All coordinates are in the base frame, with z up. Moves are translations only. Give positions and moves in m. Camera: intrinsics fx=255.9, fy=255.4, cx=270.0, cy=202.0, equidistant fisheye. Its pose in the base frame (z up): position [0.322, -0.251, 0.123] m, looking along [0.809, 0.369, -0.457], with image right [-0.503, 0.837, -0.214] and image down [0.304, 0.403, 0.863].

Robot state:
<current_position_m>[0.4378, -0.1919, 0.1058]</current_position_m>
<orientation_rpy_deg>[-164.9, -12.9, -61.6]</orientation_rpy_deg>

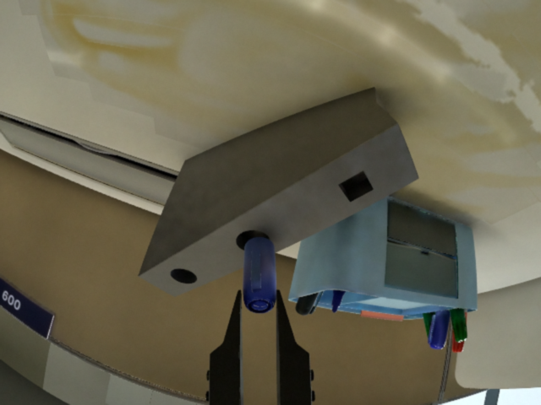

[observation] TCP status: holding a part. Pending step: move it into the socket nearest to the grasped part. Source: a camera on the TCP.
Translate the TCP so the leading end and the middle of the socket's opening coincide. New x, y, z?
[0.4441, -0.1943, 0.1016]
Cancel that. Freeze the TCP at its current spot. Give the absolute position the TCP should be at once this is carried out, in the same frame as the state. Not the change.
[0.4378, -0.1919, 0.1058]
